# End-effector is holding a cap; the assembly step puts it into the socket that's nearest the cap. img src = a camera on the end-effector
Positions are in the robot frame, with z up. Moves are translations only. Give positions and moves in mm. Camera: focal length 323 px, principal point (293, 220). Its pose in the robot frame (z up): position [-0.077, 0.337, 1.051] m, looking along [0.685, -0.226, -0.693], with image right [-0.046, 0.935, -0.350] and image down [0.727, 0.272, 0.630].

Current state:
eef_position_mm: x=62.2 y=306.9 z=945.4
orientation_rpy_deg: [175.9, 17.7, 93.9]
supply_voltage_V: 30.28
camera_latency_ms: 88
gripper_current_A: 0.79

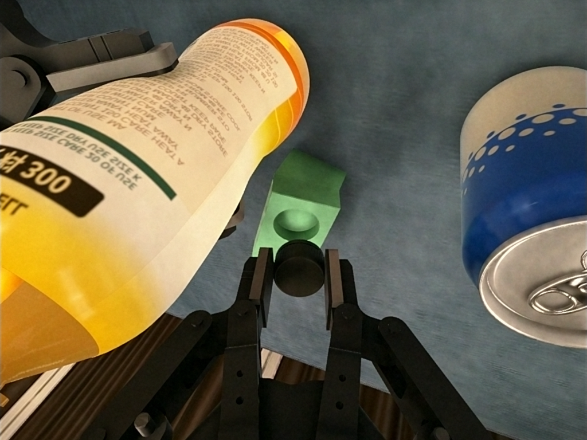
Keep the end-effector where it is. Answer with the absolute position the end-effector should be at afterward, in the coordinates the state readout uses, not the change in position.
x=62.2 y=306.9 z=945.4

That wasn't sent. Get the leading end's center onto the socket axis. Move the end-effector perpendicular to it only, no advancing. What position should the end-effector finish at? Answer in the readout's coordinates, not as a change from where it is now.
x=64.0 y=303.8 z=946.4
